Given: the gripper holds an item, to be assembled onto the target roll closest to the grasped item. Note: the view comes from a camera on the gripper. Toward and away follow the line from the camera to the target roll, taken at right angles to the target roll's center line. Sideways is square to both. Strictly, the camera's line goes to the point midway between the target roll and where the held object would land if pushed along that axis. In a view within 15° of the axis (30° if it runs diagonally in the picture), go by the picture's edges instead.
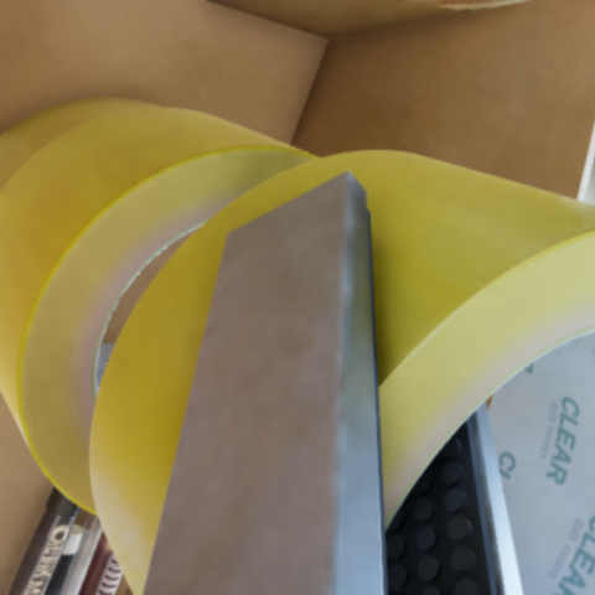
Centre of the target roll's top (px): (247, 352)
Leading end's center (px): (353, 399)
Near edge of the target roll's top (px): (87, 222)
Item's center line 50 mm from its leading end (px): (504, 521)
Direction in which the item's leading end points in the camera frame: [-0.60, -0.33, 0.73]
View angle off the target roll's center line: 39°
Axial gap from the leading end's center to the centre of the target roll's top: 48.9 mm
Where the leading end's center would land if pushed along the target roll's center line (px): (253, 319)
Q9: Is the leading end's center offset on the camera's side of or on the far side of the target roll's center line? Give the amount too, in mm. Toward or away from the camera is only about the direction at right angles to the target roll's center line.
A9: Camera's side, 6.1 mm
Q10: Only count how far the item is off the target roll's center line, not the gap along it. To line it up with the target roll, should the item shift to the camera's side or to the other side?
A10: the other side
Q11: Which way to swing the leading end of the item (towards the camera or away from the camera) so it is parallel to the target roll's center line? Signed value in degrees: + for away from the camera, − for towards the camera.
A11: -3
